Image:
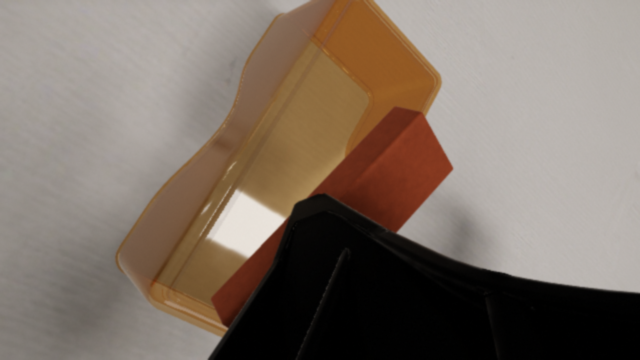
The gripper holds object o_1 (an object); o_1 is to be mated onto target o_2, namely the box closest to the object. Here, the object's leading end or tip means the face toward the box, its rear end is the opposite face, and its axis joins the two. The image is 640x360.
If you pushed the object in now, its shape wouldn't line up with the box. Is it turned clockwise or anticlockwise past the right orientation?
It's turned clockwise past it.
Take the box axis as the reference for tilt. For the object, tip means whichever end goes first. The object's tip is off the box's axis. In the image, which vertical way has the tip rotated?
Up
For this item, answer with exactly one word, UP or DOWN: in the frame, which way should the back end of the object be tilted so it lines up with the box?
UP
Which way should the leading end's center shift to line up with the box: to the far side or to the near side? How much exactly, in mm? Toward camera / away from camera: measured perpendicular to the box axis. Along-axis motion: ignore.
8.6 mm to the far side
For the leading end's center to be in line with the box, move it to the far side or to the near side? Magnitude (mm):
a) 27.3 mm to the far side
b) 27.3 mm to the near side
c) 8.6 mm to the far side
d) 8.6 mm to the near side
c
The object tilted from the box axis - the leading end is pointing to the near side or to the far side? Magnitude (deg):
2° to the near side
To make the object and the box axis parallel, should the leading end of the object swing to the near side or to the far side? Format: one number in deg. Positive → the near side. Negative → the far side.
-2
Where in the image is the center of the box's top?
(328, 169)
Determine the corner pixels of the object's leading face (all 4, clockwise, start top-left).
(394, 104), (427, 158), (264, 336), (208, 298)
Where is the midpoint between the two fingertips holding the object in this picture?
(352, 221)
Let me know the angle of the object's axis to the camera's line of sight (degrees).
39
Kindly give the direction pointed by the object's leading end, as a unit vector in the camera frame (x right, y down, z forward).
[-0.49, -0.30, 0.82]
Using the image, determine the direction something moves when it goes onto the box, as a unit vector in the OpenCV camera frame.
[-0.51, -0.04, 0.86]
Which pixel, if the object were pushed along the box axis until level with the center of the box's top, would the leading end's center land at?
(304, 215)
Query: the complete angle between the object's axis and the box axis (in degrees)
15
